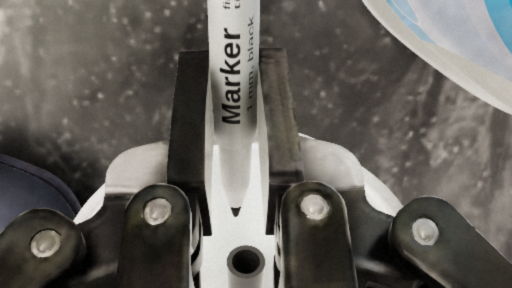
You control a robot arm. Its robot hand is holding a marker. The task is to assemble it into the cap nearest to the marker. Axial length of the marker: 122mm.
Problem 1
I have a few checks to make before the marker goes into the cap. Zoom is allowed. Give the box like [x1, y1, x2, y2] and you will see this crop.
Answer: [110, 78, 320, 288]
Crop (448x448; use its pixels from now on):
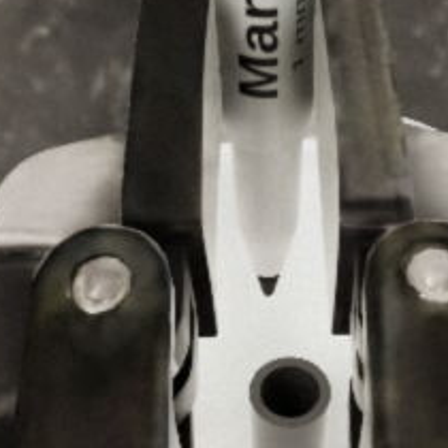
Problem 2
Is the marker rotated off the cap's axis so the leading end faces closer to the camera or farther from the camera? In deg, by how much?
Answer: 1 deg farther
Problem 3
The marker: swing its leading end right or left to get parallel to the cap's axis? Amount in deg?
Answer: 1 deg left
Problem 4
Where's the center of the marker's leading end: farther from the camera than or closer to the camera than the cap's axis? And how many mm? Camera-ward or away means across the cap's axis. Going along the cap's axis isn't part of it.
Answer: 2.1 mm closer
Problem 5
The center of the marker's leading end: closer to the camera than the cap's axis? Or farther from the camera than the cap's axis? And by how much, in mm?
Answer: 2.1 mm closer
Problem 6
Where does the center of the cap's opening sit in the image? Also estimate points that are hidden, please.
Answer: [290, 391]
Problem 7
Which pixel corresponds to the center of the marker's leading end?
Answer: [268, 293]
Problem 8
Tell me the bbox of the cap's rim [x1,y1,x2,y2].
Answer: [260, 366, 319, 417]
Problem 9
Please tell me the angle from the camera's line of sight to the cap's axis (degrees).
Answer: 32
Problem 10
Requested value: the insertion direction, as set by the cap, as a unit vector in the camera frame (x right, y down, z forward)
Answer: [-0.03, 0.69, 0.72]
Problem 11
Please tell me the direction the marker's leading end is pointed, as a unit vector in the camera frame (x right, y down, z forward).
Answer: [-0.02, 0.68, 0.74]
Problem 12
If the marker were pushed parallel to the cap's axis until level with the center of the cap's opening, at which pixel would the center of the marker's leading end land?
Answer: [267, 403]
